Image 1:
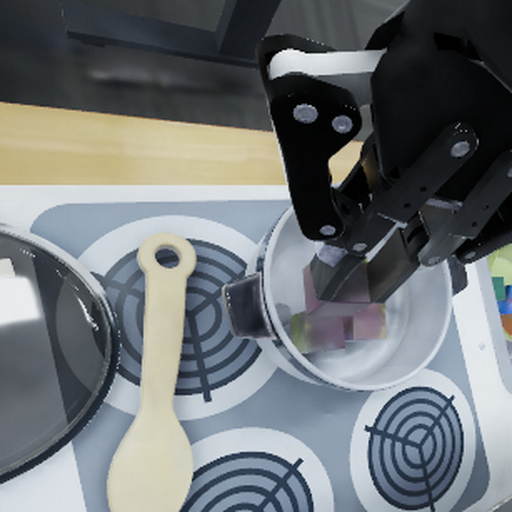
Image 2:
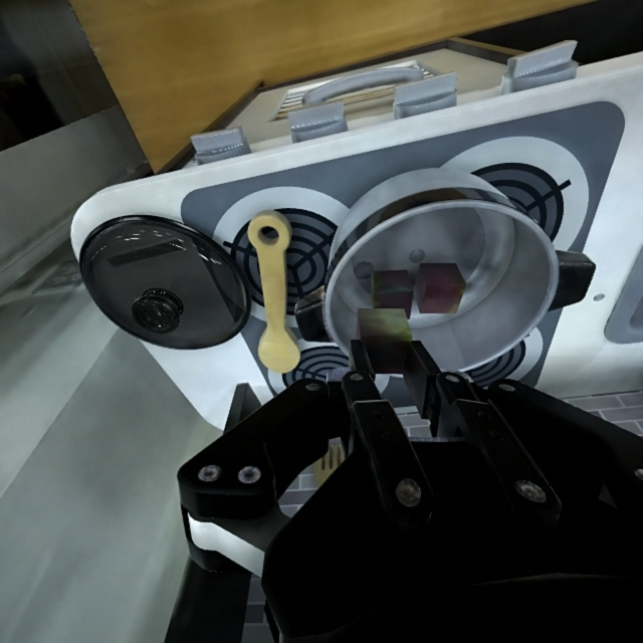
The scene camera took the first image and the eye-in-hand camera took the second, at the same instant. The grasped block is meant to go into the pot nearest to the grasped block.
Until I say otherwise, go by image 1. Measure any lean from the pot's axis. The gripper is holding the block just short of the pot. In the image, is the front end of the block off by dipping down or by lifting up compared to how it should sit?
down
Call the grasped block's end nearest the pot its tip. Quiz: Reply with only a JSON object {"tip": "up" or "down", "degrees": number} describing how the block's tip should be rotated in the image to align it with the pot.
{"tip": "up", "degrees": 7.5}
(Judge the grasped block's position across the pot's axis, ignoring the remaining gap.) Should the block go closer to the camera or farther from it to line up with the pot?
Farther
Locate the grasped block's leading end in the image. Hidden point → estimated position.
(327, 293)
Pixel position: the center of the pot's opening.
(372, 283)
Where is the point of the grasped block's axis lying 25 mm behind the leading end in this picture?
(347, 278)
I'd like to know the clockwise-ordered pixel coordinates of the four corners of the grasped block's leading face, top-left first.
(302, 269), (346, 272), (351, 316), (306, 316)
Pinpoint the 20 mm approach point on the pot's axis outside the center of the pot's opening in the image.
(390, 277)
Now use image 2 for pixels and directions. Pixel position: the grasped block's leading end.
(378, 326)
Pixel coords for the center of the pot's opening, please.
(435, 310)
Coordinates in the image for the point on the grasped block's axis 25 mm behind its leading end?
(384, 355)
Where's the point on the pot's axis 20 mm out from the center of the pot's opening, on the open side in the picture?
(444, 335)
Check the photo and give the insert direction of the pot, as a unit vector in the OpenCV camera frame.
[0.02, -0.67, 0.74]
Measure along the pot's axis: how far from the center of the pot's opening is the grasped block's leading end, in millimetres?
5.7 mm
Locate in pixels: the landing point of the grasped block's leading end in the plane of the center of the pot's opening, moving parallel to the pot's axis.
(377, 320)
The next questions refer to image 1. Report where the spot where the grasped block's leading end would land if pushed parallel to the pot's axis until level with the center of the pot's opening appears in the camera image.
(322, 294)
